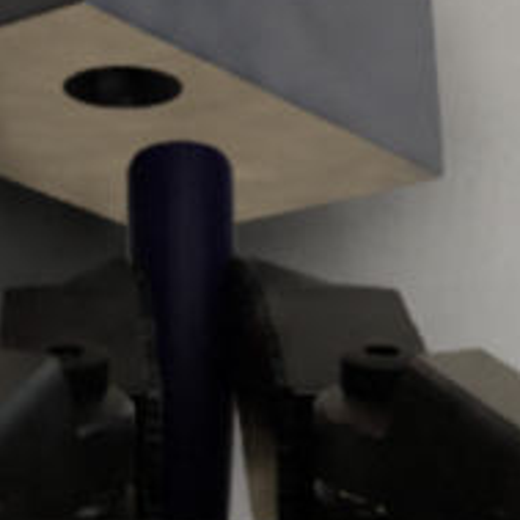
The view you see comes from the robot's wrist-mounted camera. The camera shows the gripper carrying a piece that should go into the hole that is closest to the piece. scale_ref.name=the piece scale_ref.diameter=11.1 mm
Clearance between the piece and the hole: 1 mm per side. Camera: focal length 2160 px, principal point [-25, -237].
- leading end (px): [180, 162]
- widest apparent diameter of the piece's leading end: 106 px
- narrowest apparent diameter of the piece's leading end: 48 px
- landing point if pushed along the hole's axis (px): [178, 75]
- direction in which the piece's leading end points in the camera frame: [0.04, -0.80, 0.60]

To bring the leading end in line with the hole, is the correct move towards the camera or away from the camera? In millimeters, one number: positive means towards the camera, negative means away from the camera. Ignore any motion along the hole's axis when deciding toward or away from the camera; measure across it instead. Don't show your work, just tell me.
-3.7
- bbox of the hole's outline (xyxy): [62, 65, 182, 108]
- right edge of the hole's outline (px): [183, 88]

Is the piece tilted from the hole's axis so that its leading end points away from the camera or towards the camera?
away

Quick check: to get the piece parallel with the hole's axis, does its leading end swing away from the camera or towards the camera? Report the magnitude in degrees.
towards, 8°
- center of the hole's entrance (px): [122, 87]
